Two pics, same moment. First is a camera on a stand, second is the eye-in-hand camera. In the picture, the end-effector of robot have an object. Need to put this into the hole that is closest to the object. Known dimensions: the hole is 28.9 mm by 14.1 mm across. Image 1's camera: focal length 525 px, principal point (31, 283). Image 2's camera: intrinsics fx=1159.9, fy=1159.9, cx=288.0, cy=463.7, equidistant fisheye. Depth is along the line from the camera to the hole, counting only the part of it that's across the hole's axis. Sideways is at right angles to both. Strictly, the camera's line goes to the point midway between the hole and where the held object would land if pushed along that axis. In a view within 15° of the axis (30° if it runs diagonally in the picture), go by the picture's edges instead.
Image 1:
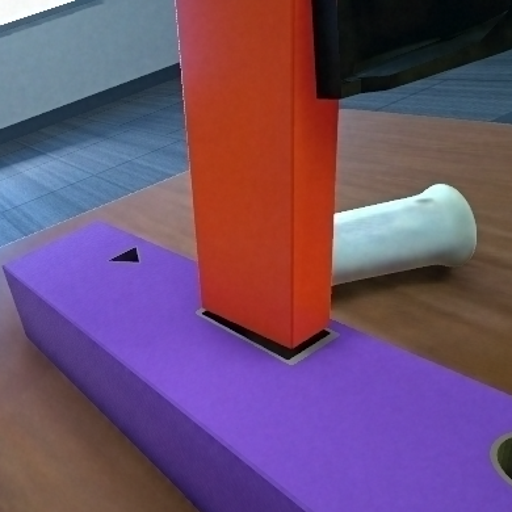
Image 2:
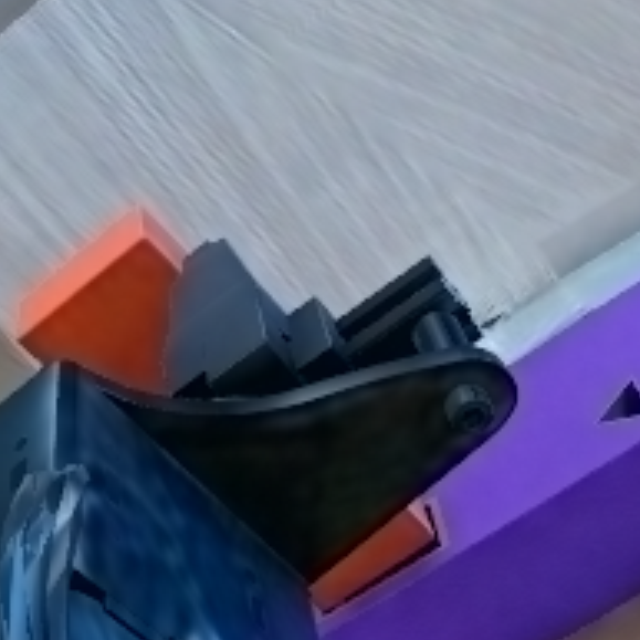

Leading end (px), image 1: (261, 316)
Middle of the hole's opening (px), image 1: (261, 322)
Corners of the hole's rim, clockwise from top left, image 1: (200, 313), (239, 291), (331, 332), (287, 360)
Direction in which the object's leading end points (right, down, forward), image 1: [0.22, 0.87, 0.44]
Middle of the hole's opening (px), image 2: (376, 559)
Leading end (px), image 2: (371, 555)
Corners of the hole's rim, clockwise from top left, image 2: (316, 571), (429, 502), (441, 546), (323, 617)
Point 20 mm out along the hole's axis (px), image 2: (319, 500)
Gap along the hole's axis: 1.8 mm
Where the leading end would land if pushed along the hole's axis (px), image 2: (376, 560)
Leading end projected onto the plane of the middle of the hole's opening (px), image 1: (261, 322)
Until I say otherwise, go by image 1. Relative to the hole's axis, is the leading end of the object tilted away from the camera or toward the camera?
Toward
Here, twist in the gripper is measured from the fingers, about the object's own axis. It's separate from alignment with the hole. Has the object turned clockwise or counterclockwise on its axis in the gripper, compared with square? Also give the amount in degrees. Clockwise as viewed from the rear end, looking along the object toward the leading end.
Counterclockwise, 1°
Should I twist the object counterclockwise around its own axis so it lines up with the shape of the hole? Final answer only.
No
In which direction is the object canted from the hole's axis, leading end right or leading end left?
Left
